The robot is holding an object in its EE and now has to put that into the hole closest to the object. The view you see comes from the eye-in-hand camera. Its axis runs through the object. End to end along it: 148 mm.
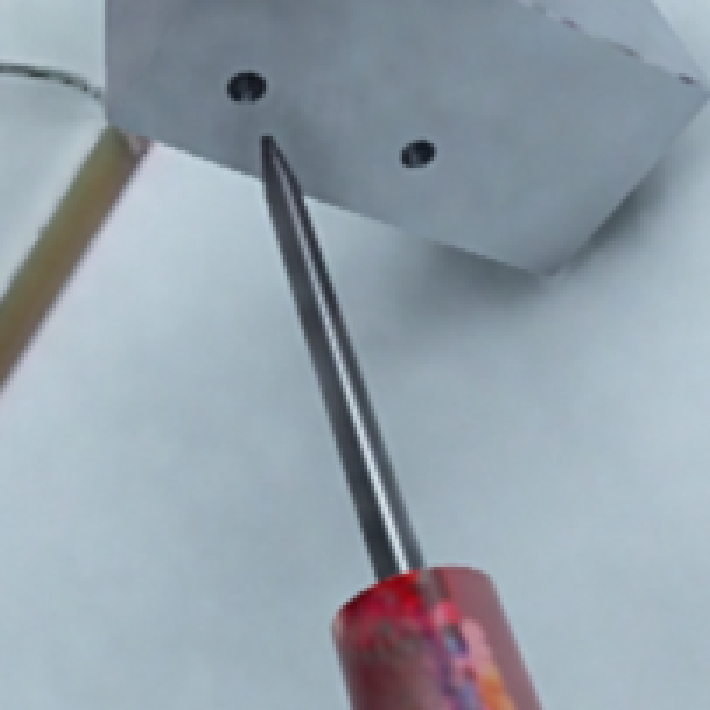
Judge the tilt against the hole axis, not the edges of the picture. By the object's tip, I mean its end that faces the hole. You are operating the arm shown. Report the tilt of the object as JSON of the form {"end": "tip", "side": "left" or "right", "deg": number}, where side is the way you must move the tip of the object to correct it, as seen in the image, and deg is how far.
{"end": "tip", "side": "right", "deg": 3}
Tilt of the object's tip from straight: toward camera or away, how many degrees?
Away, 4°
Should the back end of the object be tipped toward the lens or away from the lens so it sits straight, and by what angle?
Away from the lens, 4°
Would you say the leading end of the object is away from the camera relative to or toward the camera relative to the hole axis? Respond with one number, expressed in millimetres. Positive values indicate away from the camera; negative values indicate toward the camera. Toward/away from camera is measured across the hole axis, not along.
8
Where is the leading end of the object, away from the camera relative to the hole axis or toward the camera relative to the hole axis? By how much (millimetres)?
Away, 8 mm
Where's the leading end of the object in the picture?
(266, 140)
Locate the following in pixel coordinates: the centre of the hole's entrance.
(246, 87)
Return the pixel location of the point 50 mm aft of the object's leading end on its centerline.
(348, 408)
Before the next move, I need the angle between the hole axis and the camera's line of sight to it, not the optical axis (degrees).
38°
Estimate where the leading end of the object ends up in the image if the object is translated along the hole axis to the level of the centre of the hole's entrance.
(265, 130)
